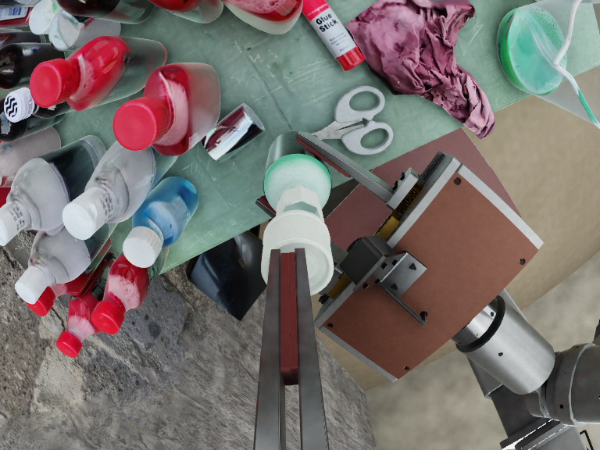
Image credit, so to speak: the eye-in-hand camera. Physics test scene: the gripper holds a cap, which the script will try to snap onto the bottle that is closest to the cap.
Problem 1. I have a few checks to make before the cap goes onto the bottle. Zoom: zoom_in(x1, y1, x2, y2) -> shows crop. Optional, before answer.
zoom_in(230, 170, 360, 300)
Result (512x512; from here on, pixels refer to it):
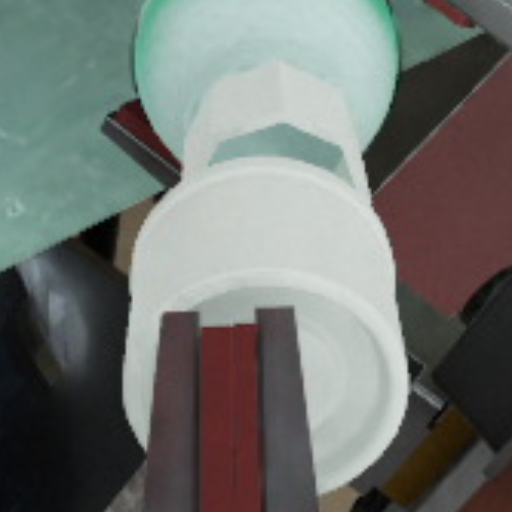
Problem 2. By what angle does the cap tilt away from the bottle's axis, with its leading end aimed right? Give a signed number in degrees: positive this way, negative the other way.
1
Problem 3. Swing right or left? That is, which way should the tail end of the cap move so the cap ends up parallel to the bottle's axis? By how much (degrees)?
right, 1 deg
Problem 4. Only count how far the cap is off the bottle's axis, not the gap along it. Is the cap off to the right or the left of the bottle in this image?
The left
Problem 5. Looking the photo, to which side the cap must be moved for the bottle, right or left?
Right
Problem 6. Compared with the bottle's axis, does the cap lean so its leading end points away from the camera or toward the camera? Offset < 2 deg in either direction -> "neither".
away
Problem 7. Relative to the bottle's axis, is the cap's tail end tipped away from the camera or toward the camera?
toward
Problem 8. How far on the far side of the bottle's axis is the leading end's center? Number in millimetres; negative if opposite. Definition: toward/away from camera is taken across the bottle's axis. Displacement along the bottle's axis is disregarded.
-2
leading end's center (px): (262, 271)
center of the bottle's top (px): (277, 198)
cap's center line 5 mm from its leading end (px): (262, 292)
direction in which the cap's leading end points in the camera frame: [-0.02, -0.45, 0.89]
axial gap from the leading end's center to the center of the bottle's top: 21 mm
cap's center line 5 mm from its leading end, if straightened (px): (263, 294)
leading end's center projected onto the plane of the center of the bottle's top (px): (257, 186)
